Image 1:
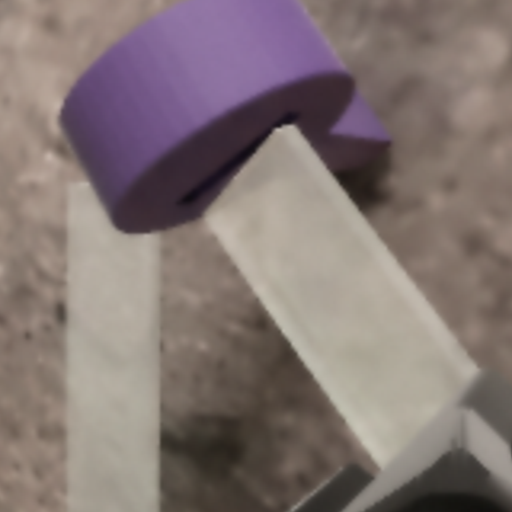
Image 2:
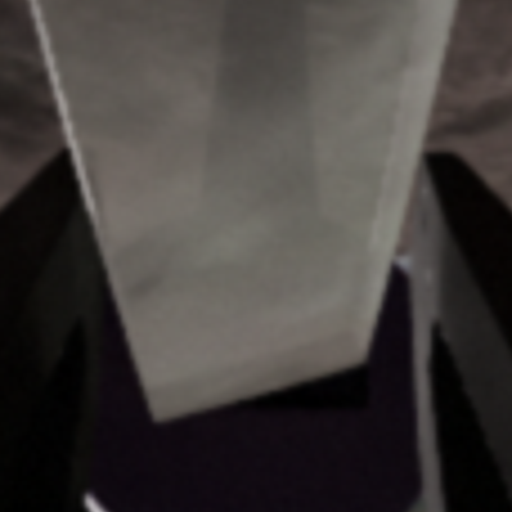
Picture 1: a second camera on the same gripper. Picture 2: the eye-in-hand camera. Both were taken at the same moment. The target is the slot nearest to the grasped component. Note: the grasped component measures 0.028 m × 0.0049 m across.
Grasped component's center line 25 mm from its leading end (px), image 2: (255, 321)
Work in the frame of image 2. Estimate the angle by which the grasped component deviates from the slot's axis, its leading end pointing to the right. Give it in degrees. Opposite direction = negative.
3
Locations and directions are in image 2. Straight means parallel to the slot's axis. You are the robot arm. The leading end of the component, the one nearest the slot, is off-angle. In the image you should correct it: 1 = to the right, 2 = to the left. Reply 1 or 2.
2
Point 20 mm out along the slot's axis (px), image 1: (294, 249)
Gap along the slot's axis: 3 mm
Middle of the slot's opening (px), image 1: (237, 159)
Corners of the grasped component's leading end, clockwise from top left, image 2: (144, 388), (354, 330), (366, 363), (154, 423)
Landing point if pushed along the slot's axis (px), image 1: (238, 159)
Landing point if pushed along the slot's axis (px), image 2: (254, 382)
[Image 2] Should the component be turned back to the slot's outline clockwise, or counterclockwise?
clockwise
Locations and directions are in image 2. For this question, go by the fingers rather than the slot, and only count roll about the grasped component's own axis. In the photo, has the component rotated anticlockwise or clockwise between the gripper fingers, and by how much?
It has rotated 18° anticlockwise between the fingers.
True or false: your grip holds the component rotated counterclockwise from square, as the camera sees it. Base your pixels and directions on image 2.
True
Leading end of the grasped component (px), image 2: (255, 377)
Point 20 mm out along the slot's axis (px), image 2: (265, 342)
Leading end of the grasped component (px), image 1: (245, 170)
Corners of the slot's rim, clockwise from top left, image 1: (174, 204), (288, 112), (303, 113), (191, 203)
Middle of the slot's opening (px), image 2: (255, 384)
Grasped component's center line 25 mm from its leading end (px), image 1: (323, 279)
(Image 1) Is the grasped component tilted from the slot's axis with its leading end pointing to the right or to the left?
Left
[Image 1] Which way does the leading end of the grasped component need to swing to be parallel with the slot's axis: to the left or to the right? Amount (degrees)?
Right, 3°
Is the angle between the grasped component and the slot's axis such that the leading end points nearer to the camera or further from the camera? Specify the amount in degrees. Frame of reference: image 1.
Further, 1°
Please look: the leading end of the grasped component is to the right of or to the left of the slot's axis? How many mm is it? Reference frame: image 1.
0 mm
